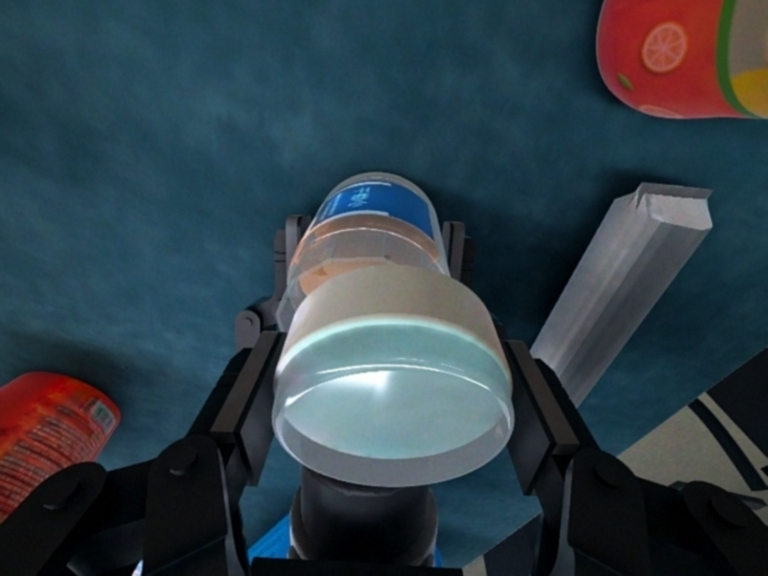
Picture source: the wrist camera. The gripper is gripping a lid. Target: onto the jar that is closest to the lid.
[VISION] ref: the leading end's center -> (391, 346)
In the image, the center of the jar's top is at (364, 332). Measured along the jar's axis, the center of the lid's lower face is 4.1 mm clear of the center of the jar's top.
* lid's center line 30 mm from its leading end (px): (392, 431)
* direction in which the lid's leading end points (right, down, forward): [0.01, -0.61, 0.79]
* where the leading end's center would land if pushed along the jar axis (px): (391, 338)
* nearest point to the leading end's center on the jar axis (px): (363, 340)
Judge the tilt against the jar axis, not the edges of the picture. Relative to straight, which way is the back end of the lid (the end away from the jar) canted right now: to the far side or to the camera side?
Far side
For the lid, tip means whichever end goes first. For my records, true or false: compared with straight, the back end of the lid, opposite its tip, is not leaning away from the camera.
False
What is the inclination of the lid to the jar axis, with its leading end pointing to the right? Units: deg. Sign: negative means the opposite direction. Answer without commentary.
-1.5
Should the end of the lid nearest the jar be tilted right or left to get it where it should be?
right
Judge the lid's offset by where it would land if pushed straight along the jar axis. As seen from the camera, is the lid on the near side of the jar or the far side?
far
